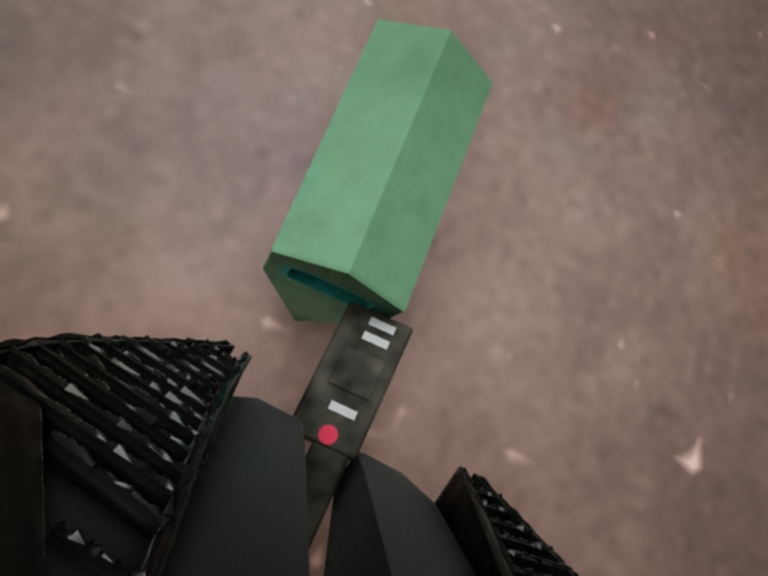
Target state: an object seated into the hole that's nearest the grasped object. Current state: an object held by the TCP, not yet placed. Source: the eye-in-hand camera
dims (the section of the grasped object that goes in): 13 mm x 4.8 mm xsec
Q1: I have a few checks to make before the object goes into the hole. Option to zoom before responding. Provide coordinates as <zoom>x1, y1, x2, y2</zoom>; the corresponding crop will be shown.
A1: <zoom>270, 240, 560, 530</zoom>
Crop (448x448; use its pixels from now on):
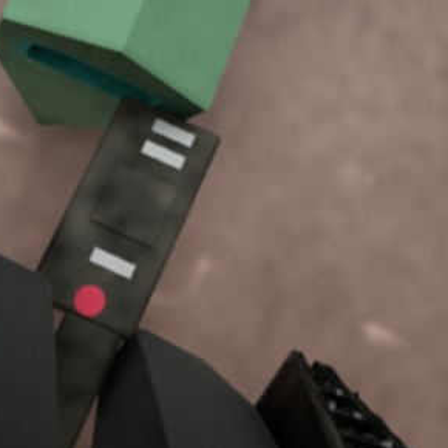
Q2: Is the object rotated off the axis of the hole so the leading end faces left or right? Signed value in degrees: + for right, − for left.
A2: +4
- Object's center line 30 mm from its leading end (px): [61, 352]
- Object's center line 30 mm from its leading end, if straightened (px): [76, 360]
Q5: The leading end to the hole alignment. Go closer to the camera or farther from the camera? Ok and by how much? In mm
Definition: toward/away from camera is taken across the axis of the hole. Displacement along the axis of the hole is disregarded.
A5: Closer, 2 mm
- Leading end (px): [171, 119]
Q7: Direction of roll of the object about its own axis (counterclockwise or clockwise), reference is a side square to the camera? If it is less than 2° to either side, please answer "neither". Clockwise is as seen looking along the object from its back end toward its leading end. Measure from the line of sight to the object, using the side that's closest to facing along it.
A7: Counterclockwise
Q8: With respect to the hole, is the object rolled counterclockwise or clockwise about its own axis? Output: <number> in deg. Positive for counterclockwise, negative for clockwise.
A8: +14
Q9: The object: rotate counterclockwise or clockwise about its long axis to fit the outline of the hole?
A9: Clockwise
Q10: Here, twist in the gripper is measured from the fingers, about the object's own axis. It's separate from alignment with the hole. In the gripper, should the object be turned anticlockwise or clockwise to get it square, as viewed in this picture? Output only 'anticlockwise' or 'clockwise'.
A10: clockwise
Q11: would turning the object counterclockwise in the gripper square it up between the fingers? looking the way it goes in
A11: no
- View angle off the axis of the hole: 76°
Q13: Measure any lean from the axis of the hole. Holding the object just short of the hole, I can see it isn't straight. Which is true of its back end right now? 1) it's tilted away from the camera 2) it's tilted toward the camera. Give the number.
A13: 2
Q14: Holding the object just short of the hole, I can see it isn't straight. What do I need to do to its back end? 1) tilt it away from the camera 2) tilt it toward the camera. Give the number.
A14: 1
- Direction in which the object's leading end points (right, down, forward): [0.40, -0.83, 0.38]
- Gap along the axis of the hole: 1 mm
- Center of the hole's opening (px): [93, 77]
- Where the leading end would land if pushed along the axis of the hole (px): [173, 114]
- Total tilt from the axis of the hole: 7°
